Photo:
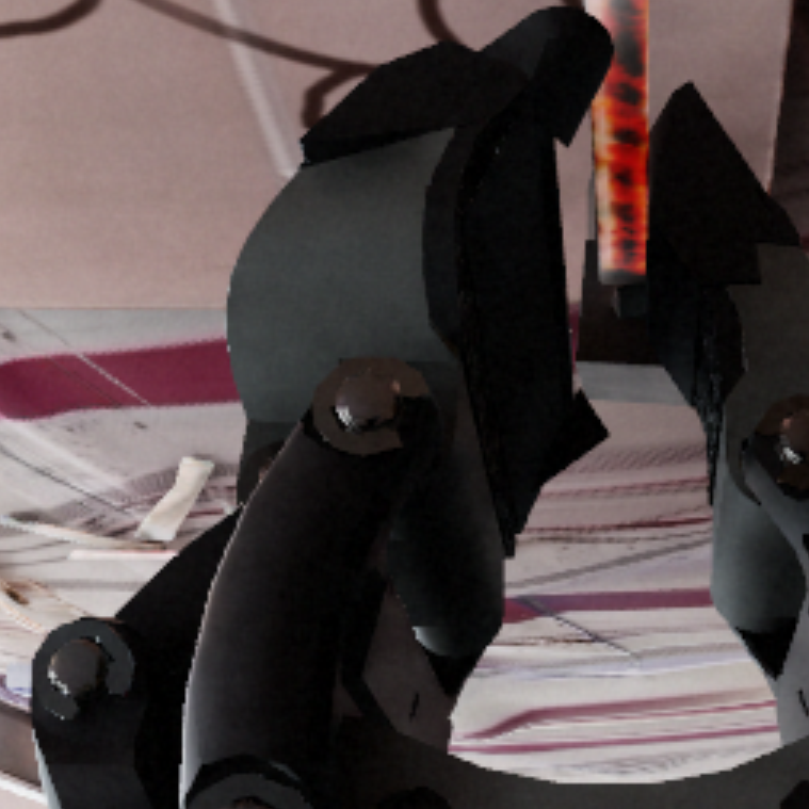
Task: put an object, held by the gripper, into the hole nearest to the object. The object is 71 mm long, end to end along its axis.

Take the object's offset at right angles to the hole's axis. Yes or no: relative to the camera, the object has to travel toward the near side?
Yes
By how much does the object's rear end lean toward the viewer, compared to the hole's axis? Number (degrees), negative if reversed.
-20
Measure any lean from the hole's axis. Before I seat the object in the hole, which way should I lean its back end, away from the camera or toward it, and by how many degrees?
Toward the camera, by 20 degrees.
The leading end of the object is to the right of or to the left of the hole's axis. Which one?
Left
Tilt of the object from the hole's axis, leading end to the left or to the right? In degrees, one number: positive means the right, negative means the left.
-1
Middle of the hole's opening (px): [651, 300]
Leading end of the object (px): [624, 281]
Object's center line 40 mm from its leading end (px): [617, 54]
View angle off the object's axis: 37°
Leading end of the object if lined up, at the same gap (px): [651, 297]
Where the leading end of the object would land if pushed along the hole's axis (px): [624, 284]
